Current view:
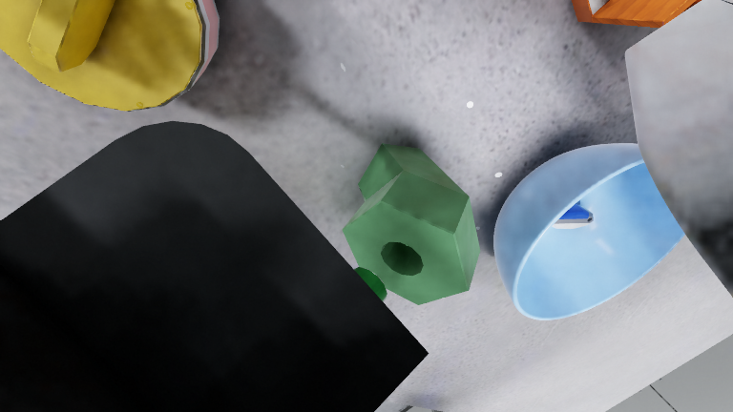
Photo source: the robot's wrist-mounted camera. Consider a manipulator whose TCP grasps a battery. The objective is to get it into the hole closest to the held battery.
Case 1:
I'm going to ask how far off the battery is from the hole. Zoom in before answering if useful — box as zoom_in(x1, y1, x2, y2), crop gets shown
zoom_in(330, 200, 450, 320)
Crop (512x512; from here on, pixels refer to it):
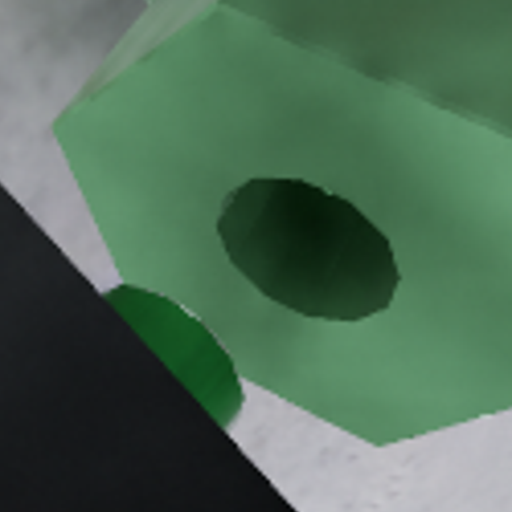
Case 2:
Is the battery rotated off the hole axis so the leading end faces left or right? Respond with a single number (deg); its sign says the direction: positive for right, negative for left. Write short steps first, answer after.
Leading end at [176, 347]
10 mm back along its center line: [108, 425]
If it were straight, that would be at [125, 432]
The difference has a component of 19.1 px left
At about 11.58 px/mm, that's 19.1 / 11.58 = 1.6 mm
Its tail end leans asin(1.6 / 10) = 9° that way, so its leading end points right
Final answer: 9
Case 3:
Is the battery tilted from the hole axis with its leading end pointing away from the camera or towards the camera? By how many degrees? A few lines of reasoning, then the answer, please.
Leading end at [176, 347]
10 mm back along its center line: [108, 425]
If it were straight, that would be at [125, 432]
The difference has a component of 4.9 px away from the camera
At about 5.76 px/mm, that's 4.9 / 5.76 = 0.9 mm
Its tail end leans asin(0.9 / 10) = 5° that way, so its leading end points towards the camera
Final answer: 5 degrees towards
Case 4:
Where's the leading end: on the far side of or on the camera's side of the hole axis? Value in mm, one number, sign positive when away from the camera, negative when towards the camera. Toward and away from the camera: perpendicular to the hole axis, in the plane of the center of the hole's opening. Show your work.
Leading end at [176, 347], hole at [305, 251]
Gap along the axis ≈ 18.4 mm
Pushed straight in, it lands at [255, 215]
Its miss has a component of 5.6 px towards the camera
Scale that way ≈ 6.25 px/mm
Offset = 5.6 / 6.25 = 0.9 mm
Final answer: -0.9
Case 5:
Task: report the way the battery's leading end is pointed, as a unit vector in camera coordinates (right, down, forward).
[0.60, -0.53, 0.60]
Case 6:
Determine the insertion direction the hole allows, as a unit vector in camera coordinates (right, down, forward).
[0.45, -0.56, 0.69]
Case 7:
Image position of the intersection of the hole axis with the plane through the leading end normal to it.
[231, 387]
